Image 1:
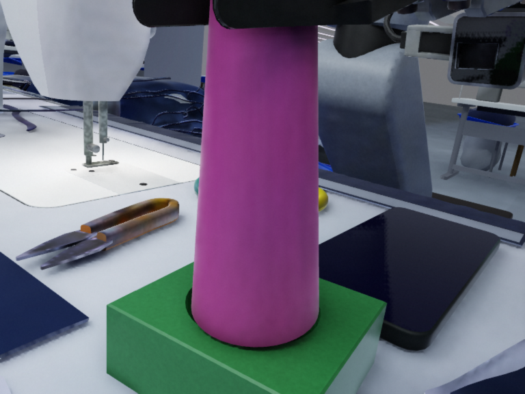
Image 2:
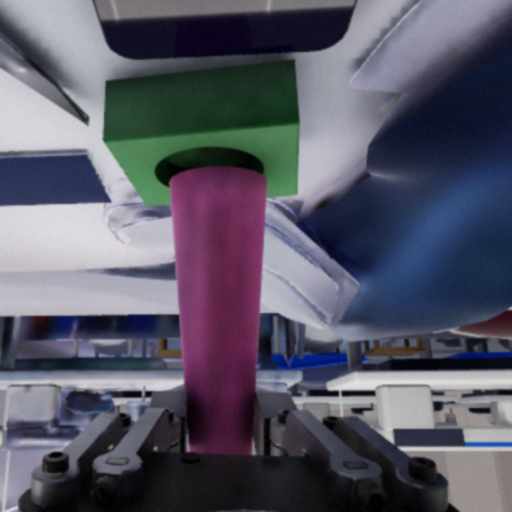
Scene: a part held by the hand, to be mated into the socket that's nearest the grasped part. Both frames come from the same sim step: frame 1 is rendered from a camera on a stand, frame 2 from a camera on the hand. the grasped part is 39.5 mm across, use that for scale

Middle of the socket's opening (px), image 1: (253, 302)
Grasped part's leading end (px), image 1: (255, 303)
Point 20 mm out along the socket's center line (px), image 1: (260, 246)
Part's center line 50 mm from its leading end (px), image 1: (259, 147)
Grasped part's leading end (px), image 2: (218, 182)
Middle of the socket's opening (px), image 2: (209, 172)
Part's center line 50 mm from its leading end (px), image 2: (218, 306)
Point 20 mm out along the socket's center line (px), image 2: (210, 219)
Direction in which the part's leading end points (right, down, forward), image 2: [0.01, -0.98, 0.22]
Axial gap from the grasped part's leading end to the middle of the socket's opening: 2.8 mm
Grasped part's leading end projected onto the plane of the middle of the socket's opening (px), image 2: (217, 176)
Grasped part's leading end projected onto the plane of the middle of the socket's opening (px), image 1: (254, 311)
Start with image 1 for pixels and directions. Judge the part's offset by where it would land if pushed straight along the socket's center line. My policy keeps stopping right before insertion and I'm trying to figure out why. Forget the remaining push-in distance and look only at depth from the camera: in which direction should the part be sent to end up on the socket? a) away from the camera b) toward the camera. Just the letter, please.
a
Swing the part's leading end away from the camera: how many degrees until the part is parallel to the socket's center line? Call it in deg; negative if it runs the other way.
-4
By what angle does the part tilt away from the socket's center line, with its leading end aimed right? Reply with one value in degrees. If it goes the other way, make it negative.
+4
